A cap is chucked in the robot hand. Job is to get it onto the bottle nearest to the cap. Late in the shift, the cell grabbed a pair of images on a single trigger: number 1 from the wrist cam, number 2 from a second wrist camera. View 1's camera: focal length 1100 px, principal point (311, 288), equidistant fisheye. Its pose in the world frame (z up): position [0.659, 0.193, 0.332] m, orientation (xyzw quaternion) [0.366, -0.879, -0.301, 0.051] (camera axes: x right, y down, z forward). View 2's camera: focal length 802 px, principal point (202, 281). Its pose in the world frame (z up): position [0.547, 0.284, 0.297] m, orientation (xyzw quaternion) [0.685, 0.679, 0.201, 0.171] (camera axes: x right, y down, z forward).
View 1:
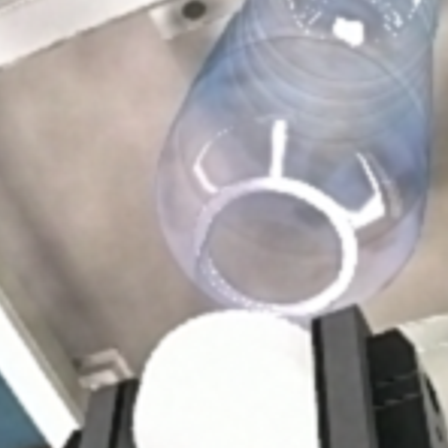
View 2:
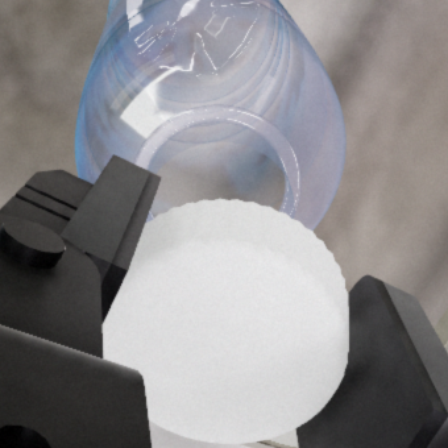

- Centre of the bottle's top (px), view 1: (274, 251)
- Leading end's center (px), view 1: (243, 399)
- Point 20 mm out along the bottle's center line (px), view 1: (255, 315)
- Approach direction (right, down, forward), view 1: [0.13, -0.57, 0.81]
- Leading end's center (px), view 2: (227, 304)
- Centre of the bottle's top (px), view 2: (216, 190)
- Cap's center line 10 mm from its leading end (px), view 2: (220, 350)
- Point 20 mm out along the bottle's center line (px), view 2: (223, 242)
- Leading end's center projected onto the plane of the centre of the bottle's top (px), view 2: (211, 181)
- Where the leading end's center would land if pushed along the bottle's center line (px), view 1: (284, 255)
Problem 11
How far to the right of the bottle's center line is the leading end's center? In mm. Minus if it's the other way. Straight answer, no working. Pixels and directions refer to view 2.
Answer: -0.5
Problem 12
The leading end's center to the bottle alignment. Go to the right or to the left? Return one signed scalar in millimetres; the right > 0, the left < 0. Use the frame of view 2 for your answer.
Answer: 0.5
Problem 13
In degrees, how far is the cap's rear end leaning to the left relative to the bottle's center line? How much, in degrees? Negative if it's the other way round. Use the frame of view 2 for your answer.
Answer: 9
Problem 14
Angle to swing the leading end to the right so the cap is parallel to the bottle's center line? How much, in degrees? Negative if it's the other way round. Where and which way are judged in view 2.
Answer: -9
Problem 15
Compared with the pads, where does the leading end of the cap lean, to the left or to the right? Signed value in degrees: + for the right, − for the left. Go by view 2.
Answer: 0
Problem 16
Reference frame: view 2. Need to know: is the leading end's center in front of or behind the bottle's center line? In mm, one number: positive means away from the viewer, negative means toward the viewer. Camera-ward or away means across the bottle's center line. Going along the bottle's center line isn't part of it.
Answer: -1.8
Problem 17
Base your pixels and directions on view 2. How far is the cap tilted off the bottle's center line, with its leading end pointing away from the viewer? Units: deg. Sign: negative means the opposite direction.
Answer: -1
